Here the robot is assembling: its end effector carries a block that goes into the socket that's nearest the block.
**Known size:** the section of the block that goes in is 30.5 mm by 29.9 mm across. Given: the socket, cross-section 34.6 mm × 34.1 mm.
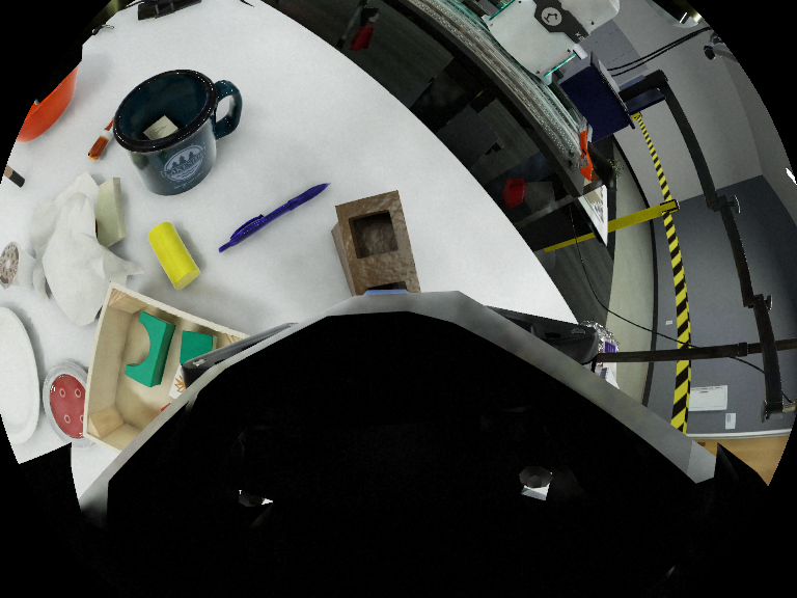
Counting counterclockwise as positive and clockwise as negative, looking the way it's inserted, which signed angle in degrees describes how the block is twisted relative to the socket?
-10.3°
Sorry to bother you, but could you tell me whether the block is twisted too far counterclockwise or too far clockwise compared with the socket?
Clockwise
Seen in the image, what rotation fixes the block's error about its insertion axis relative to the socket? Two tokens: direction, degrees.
anticlockwise 10.3
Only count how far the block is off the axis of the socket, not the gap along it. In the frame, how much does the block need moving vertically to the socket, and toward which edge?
1.6 mm, toward the bottom edge
